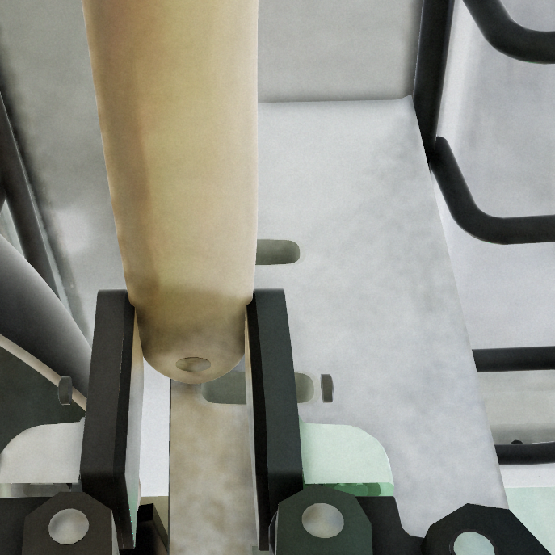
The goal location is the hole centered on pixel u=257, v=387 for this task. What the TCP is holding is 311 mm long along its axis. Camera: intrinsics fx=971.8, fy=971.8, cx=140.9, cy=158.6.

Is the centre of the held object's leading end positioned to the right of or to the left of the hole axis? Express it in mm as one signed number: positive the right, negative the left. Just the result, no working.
-12
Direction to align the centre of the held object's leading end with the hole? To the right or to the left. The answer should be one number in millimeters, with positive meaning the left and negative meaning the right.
-12
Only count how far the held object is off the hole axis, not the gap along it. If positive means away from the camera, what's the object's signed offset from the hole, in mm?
+1 mm
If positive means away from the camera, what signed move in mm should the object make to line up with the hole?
-1 mm
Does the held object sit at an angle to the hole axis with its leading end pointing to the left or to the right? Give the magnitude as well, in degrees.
0.6° right
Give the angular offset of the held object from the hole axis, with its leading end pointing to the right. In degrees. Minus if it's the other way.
0.6
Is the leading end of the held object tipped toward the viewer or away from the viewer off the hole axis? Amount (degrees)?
8.6° away
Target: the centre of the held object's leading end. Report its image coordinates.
(194,370)
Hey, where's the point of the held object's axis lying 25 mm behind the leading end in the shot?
(189,312)
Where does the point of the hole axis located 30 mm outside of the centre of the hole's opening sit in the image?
(262,295)
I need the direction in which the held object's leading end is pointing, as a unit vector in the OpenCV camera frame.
[0.08, 0.57, 0.82]
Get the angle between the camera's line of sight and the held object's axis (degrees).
22.8
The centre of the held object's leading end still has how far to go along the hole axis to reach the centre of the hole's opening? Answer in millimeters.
3 mm
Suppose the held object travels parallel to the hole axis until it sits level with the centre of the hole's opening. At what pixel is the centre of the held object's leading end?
(195,379)
